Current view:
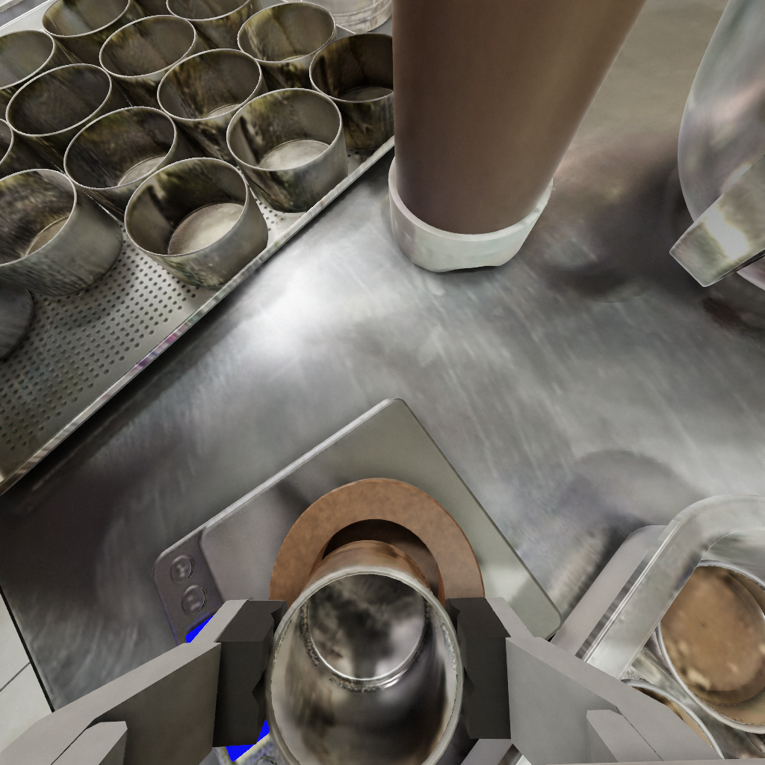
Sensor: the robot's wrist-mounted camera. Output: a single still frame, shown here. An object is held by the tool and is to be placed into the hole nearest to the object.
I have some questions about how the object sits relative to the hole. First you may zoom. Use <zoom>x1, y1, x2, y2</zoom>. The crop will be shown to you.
<zoom>230, 410, 560, 740</zoom>
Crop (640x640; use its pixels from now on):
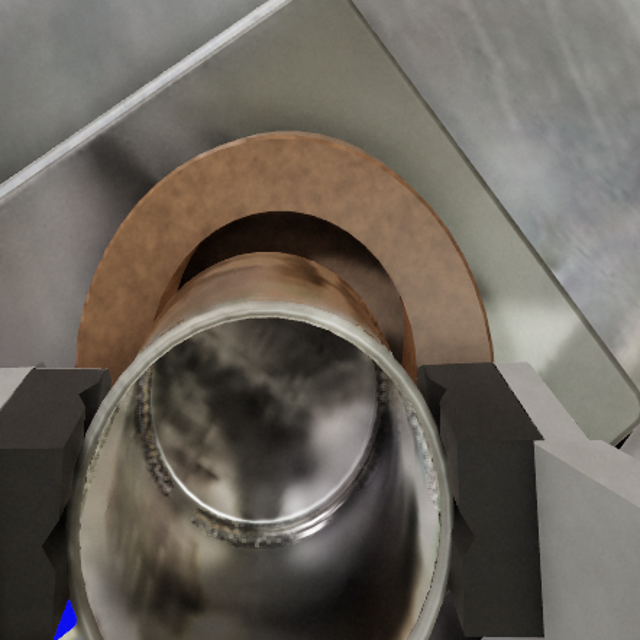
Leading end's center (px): (264, 386)
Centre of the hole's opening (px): (280, 358)
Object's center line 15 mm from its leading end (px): (263, 459)
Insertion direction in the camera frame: [0.06, 0.28, 0.96]
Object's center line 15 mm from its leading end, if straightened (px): (251, 444)
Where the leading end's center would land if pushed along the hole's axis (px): (267, 375)
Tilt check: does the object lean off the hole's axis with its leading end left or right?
Left
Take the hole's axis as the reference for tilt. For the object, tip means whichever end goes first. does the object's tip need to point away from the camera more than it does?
yes
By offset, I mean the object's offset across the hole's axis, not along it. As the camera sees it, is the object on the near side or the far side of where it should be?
the far side
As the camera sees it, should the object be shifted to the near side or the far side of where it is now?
the near side
